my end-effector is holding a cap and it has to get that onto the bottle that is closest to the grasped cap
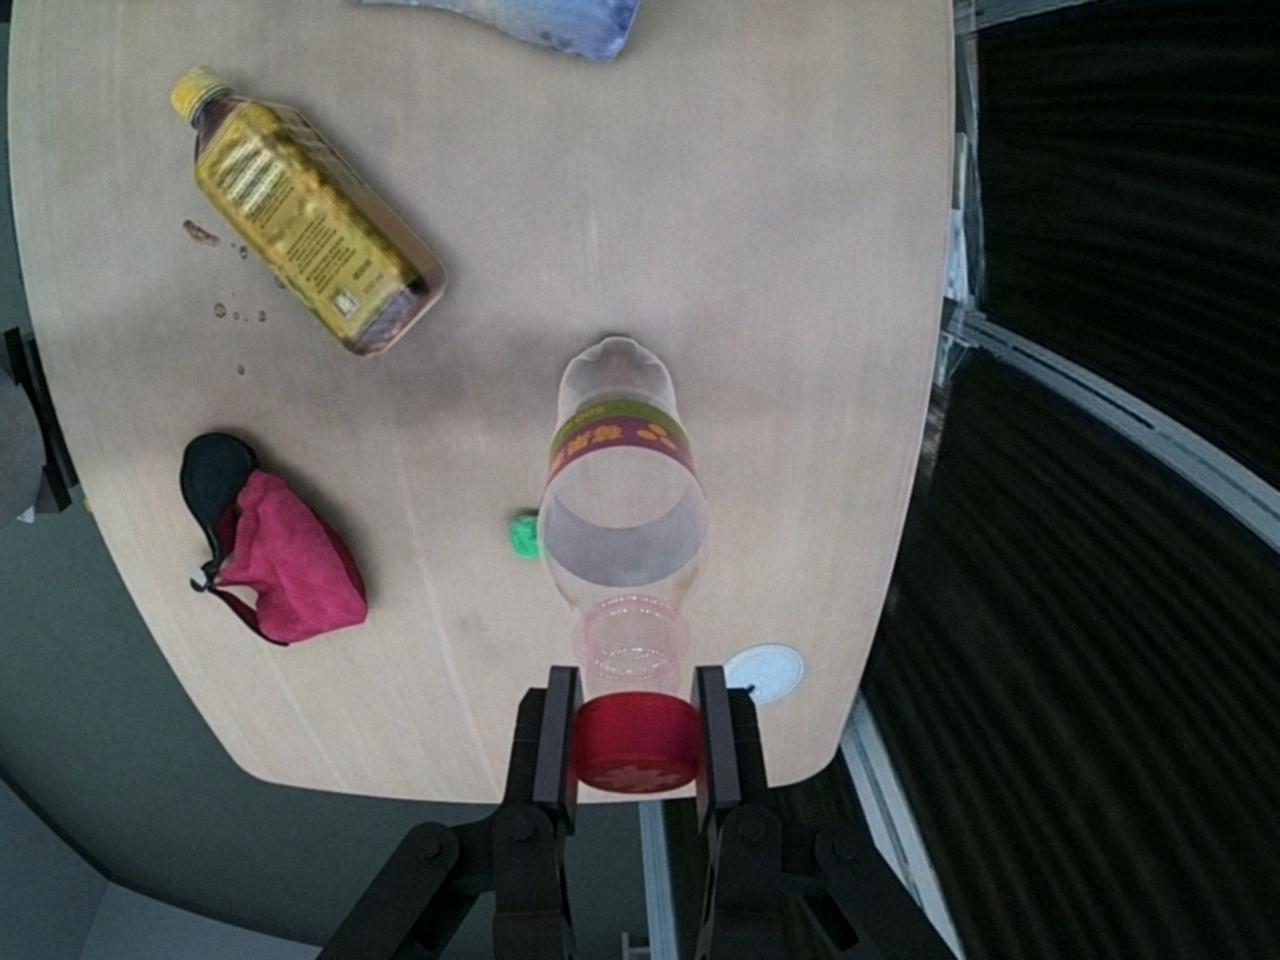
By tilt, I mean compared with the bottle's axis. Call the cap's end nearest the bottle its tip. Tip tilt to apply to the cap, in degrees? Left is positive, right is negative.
+4°
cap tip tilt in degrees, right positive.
4
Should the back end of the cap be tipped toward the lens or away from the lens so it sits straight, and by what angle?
Toward the lens, 15°
